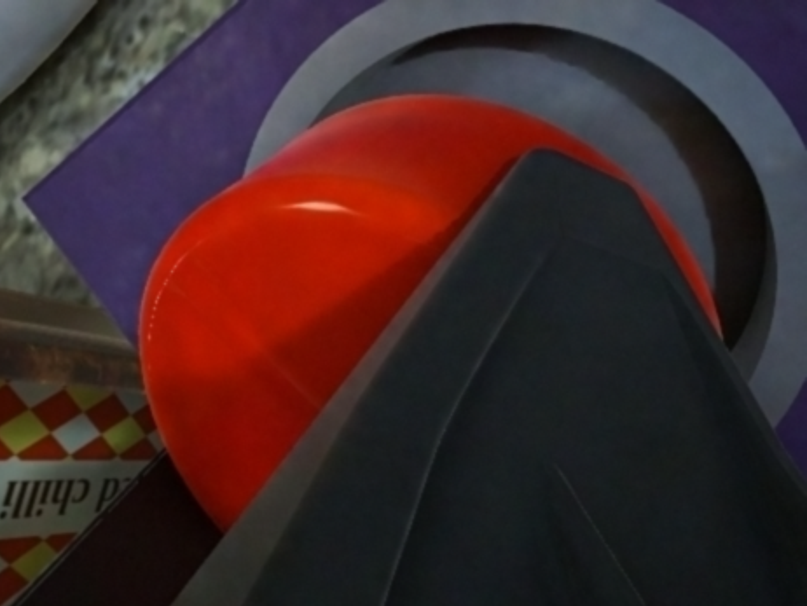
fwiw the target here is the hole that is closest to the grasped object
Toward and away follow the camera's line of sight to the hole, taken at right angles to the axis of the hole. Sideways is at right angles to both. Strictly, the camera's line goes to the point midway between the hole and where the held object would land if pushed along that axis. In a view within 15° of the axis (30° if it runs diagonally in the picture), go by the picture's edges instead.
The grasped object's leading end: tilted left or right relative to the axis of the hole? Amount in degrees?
Right, 5 degrees
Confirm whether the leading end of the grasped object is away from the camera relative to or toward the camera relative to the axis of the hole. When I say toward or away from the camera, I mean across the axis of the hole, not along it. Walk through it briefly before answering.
Leading end at (454, 344), hole at (500, 288)
Gap along the axis ≈ 6.6 mm
Pushed straight in, it lands at (467, 322)
Its miss has a component of 45.9 px away from the camera
Scale that way ≈ 7.76 px/mm
Offset = 45.9 / 7.76 = 5.9 mm
So: Away
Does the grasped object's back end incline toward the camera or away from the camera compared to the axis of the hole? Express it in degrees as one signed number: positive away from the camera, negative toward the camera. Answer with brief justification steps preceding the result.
If it were straight, the grasped object would be seen about 28° from end-on
It's seen about 39° from end-on
Its back end leans 39 - 28 = 11° away from the camera, so its leading end points toward the camera
So: +11
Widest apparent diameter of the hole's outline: 510 px
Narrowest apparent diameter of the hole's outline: 471 px
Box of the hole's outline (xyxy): [272, 25, 777, 500]
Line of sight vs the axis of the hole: 23 degrees
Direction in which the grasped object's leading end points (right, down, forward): [0.47, -0.50, 0.73]
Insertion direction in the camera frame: [0.32, -0.39, 0.86]
